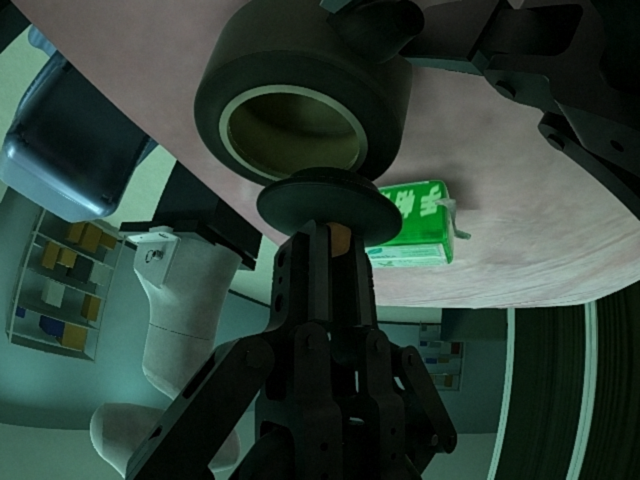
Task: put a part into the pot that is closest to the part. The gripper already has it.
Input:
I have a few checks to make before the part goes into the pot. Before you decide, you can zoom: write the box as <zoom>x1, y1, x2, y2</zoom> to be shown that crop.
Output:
<zoom>180, 0, 490, 310</zoom>
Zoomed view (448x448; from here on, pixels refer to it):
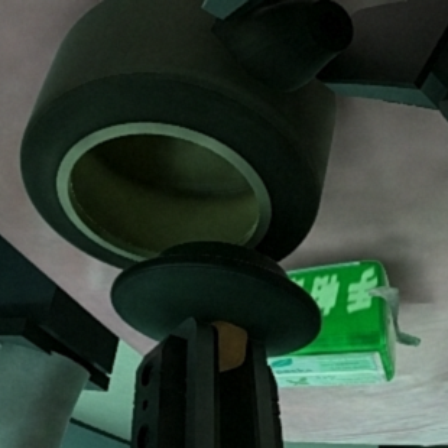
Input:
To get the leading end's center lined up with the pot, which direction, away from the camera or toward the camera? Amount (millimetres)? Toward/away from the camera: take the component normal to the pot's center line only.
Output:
Toward, 15.9 mm
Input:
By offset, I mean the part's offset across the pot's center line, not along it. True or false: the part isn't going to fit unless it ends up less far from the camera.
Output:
True
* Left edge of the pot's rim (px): [68, 195]
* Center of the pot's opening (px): [160, 209]
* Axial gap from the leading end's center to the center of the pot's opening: 10.1 mm
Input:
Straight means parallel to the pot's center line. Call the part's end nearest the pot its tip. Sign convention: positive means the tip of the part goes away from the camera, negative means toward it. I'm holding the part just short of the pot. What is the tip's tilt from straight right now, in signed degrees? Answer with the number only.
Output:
-1.6
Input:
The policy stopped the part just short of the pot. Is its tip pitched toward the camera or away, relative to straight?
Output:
Its tip is pitched toward the camera.
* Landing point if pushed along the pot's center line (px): [224, 254]
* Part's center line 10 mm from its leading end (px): [215, 311]
